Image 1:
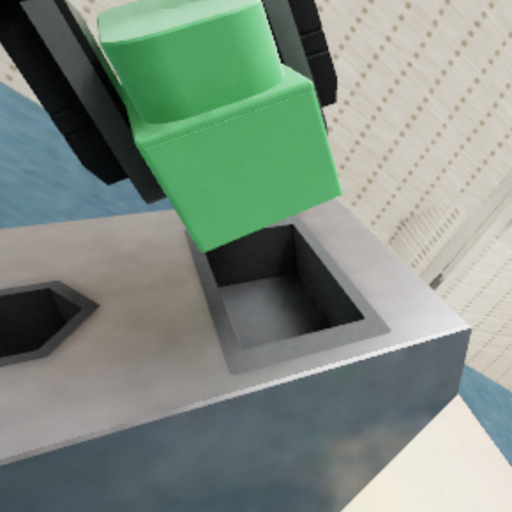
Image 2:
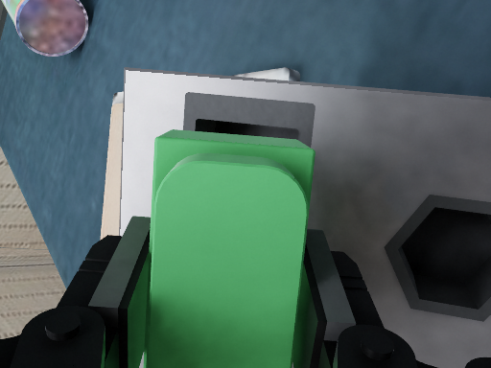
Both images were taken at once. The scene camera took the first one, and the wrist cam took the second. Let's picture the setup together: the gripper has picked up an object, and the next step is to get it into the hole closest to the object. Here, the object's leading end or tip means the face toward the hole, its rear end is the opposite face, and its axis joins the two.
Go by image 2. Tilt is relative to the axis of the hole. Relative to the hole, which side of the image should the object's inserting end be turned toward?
Right

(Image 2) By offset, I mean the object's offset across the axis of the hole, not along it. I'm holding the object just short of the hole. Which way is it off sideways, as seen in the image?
Right.
